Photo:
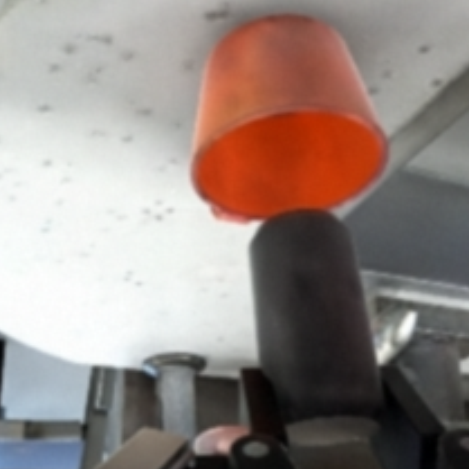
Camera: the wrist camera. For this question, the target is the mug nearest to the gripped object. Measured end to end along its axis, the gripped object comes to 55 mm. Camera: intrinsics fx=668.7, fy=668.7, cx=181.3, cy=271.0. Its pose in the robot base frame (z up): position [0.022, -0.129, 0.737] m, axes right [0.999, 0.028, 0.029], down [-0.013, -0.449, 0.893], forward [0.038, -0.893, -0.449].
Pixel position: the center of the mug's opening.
(288, 171)
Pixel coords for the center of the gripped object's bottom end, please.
(298, 233)
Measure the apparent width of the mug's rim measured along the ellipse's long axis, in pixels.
185 px
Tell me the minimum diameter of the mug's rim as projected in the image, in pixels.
104 px
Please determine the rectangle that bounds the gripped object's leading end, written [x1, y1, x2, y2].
[252, 206, 344, 257]
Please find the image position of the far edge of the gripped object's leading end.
(301, 256)
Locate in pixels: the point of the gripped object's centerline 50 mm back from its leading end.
(324, 412)
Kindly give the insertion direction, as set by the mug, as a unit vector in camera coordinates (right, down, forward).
[-0.03, -0.89, 0.45]
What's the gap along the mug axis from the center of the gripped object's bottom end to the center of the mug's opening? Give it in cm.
2.3 cm
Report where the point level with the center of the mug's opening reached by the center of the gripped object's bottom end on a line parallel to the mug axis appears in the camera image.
(289, 164)
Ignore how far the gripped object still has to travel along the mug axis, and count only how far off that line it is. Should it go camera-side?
No.
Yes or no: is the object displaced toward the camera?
Yes
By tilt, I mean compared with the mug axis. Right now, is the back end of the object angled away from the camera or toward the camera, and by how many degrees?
Toward the camera, 3.2 degrees
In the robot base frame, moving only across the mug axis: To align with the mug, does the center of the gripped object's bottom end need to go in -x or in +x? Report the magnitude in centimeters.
0.0 cm
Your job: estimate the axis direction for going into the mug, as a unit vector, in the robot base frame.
[0.00, 0.00, -1.00]
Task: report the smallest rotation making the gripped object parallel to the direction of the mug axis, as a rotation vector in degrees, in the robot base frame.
[3, 0, 0]
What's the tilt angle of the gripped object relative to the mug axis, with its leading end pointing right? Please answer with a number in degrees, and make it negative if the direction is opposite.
-1.0
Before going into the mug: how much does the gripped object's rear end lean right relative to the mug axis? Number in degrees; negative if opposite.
1.0
